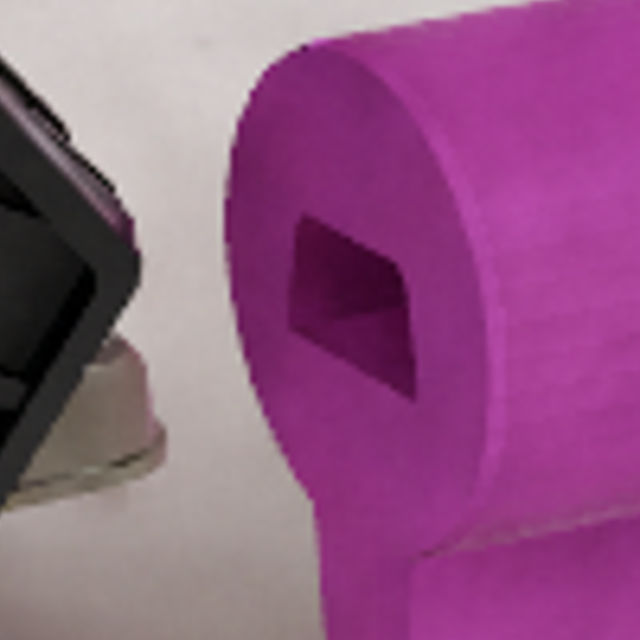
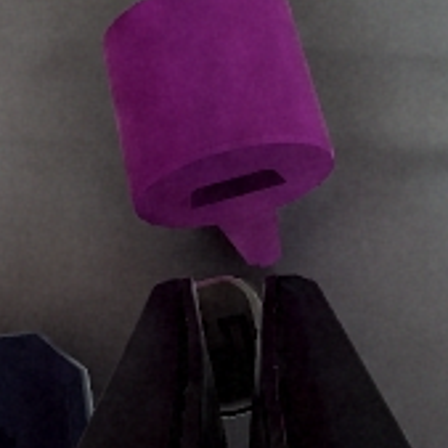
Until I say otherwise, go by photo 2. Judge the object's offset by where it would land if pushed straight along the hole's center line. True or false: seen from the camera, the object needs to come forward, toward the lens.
True
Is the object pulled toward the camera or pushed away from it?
pushed
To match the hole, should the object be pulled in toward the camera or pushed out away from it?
Pulled in
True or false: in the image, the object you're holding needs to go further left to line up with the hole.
False
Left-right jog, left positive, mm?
-4 mm
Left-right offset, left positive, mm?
4 mm
